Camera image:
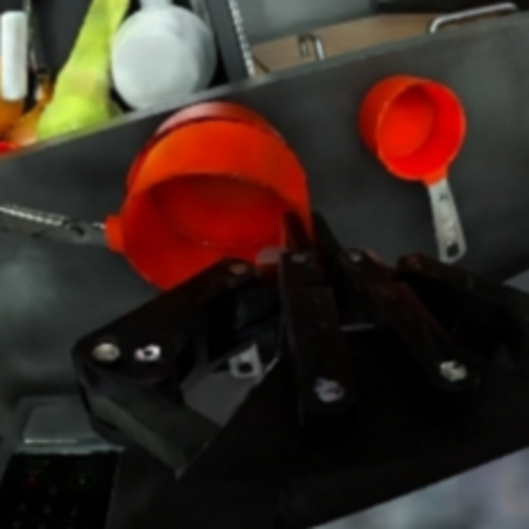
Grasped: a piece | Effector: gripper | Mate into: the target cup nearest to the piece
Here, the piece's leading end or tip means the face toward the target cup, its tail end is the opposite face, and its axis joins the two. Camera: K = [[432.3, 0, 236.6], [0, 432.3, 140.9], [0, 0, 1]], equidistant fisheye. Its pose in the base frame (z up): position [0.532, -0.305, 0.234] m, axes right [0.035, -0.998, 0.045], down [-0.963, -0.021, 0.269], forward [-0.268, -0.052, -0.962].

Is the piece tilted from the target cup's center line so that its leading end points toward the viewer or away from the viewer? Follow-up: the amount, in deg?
toward, 18°

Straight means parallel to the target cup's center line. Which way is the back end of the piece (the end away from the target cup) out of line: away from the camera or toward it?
Away from the camera

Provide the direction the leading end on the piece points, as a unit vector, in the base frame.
[0.30, -0.11, -0.95]

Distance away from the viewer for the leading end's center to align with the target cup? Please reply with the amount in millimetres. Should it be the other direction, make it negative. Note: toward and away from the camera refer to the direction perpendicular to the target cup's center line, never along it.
15

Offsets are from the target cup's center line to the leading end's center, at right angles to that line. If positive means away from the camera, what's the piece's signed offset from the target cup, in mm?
-15 mm

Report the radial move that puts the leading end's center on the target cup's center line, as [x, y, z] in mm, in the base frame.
[-15.0, 2.5, 0.0]

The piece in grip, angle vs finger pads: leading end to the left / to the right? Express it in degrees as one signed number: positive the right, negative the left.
5

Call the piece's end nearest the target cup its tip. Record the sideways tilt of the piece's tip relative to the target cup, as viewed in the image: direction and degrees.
Right, 7°

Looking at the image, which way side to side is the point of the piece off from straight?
Right

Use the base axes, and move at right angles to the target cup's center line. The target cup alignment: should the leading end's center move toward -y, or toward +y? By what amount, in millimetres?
+y, 3 mm

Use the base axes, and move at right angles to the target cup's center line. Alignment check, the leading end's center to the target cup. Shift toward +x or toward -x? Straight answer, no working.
-x

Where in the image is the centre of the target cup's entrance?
(216, 206)

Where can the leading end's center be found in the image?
(223, 190)

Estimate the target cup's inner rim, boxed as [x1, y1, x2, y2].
[129, 121, 303, 279]

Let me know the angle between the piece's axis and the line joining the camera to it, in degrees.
40°

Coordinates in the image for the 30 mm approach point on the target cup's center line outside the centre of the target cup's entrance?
(216, 236)

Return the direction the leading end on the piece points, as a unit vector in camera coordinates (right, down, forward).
[0.08, -0.55, 0.83]

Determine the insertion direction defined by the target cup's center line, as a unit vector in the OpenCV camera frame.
[-0.04, -0.27, 0.96]

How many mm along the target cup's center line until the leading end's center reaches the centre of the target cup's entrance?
Hard to tell from this far: probably 0 to 21 mm. A closer look would settle it.

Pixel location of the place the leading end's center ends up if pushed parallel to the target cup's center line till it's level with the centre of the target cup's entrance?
(222, 177)
